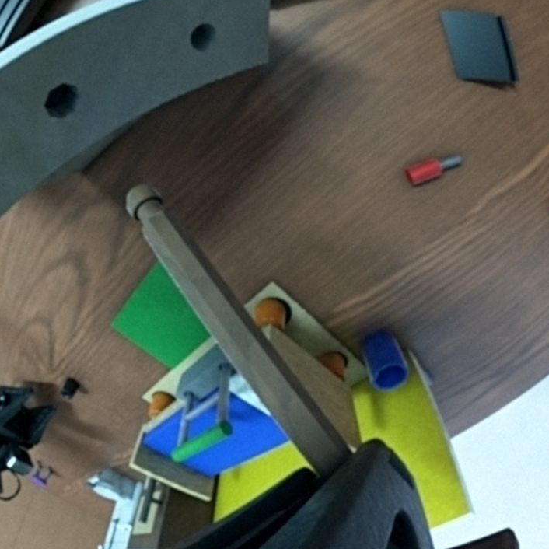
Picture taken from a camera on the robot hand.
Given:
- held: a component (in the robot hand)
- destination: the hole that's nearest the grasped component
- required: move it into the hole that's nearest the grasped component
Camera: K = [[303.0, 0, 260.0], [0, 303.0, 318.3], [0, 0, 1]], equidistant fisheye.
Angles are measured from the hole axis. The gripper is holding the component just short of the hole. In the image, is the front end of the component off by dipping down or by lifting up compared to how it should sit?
up
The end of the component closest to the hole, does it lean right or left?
It leans right.
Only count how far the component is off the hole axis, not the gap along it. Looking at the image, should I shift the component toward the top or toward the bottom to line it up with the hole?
Shift it toward the top of the image.
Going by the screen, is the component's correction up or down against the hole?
The correction is up on the screen.
